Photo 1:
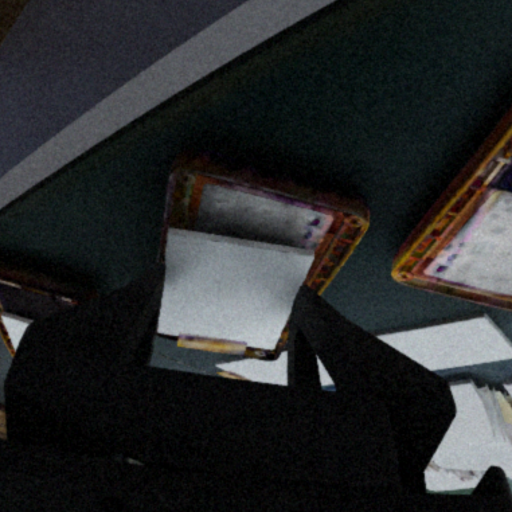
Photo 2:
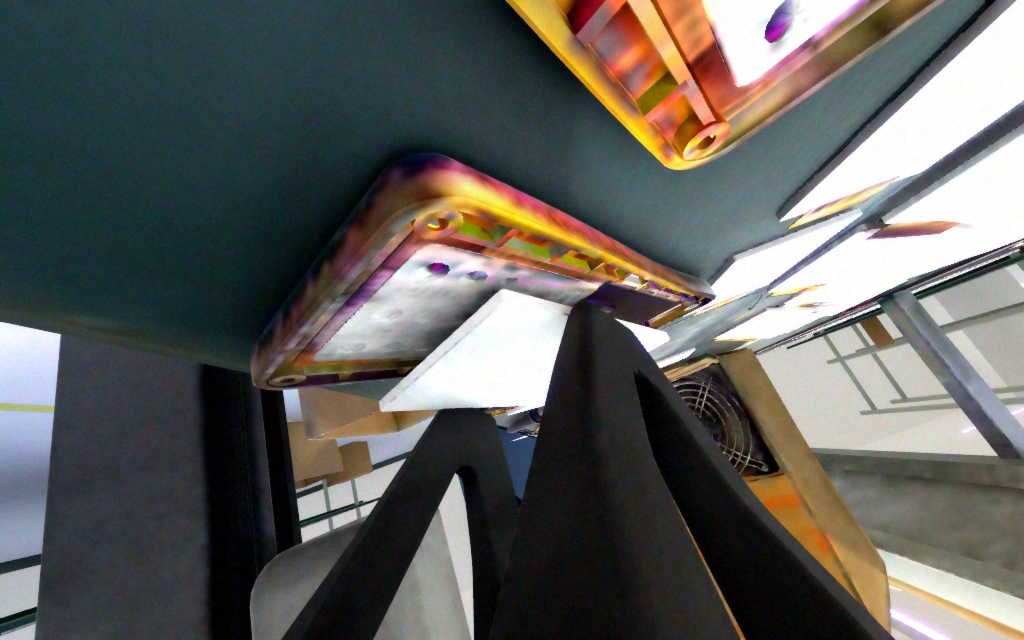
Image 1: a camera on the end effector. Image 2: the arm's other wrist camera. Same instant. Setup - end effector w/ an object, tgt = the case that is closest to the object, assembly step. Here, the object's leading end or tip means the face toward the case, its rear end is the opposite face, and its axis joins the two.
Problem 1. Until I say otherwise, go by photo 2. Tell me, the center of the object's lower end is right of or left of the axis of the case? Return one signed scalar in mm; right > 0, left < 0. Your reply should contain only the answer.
-8
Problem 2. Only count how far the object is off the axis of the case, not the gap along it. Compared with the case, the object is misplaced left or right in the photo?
Left
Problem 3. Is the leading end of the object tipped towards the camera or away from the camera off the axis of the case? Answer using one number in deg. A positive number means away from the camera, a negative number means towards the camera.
+9
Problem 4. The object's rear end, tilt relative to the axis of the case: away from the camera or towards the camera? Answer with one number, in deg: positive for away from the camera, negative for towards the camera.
-9
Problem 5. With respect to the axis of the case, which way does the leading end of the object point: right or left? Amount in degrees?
0°
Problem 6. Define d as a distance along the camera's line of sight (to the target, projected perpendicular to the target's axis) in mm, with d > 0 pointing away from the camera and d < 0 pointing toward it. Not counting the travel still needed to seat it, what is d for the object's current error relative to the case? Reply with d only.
-8
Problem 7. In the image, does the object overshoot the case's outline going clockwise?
No.
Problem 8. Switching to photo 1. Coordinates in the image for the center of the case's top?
(233, 288)
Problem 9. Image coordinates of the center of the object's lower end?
(228, 293)
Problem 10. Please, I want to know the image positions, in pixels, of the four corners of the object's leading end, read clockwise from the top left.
(168, 226), (315, 249), (274, 344), (158, 327)
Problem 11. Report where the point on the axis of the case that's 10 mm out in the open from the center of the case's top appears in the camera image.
(228, 315)
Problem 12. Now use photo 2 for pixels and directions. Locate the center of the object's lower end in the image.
(536, 362)
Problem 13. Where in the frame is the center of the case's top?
(559, 330)
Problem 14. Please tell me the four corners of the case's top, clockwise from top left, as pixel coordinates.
(412, 172), (719, 297), (588, 361), (239, 395)
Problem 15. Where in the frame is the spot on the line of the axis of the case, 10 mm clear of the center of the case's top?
(574, 366)
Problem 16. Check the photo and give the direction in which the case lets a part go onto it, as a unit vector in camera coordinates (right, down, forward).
[-0.33, -0.89, 0.33]
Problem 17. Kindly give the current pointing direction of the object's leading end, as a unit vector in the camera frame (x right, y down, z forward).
[-0.29, -0.84, 0.46]
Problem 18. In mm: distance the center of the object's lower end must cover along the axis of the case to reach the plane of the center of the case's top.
7 mm
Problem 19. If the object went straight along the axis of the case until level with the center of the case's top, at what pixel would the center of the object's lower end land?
(526, 333)
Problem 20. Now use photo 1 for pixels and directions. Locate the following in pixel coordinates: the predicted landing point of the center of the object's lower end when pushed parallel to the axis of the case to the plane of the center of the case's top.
(232, 272)
